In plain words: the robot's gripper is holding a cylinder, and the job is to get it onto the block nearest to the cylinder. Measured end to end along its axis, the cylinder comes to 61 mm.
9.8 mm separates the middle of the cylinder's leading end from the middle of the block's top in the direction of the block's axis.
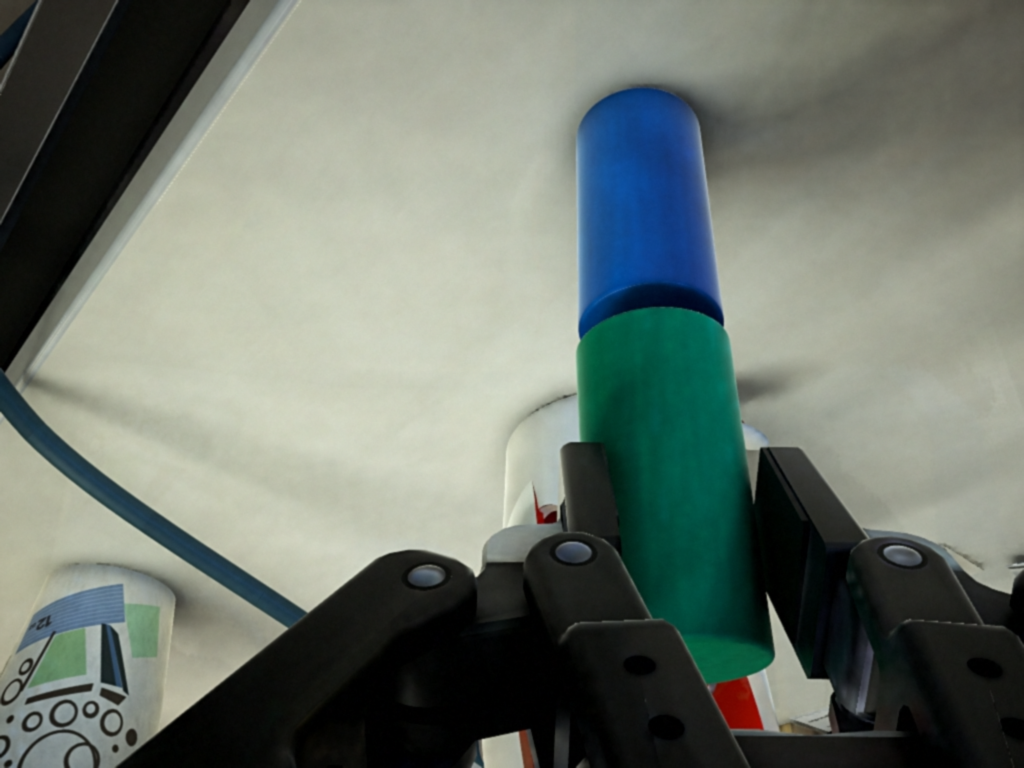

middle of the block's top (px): (650, 331)
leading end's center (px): (652, 349)
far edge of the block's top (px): (653, 375)
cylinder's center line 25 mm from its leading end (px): (663, 466)
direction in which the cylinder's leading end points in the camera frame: [-0.01, -0.86, 0.51]
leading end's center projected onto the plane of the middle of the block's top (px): (649, 311)
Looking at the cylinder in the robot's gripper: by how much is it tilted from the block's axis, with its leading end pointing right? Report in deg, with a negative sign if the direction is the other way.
-1
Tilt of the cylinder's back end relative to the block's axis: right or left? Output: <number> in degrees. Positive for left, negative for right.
-1
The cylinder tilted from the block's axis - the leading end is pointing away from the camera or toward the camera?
toward
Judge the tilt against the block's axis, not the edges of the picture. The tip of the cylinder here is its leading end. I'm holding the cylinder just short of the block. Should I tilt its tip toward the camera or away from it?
Away from the camera.
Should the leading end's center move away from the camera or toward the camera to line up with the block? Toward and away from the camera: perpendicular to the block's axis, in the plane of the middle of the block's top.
away
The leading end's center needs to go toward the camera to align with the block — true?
no
